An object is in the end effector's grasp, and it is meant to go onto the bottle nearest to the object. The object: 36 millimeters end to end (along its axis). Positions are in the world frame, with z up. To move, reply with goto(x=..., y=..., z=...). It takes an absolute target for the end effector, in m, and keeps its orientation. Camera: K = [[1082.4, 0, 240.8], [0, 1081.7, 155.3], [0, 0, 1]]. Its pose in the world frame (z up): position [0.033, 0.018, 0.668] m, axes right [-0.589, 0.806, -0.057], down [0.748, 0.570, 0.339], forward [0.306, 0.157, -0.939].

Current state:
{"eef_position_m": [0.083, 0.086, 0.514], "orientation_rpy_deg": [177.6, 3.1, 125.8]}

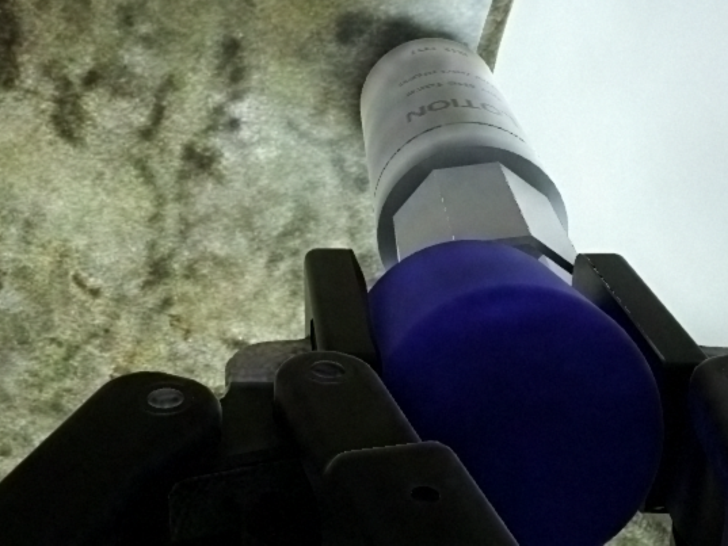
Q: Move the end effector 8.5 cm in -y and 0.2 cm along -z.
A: goto(x=0.083, y=0.001, z=0.512)
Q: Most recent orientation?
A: [177.6, 3.1, 125.8]
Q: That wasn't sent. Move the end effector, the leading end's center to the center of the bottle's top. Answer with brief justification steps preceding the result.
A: Now at [0.083, 0.086, 0.514]
Move by [-0.004, 0.005, -0.012]
x: 0.083 - 0.004 = 0.079
y: 0.086 + 0.005 = 0.091
z: 0.514 - 0.012 = 0.502
So: goto(x=0.079, y=0.091, z=0.502)
